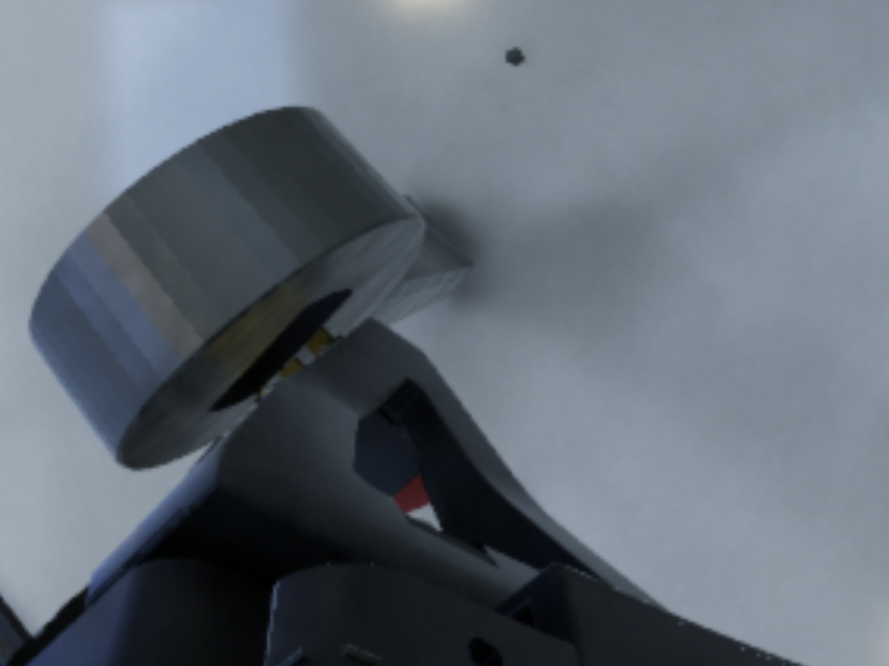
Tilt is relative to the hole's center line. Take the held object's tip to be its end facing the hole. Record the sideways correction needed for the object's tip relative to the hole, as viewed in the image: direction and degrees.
Right, 3°
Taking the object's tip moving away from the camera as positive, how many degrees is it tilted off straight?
-5°
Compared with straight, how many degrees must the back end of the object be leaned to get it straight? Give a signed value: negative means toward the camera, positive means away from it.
-5°
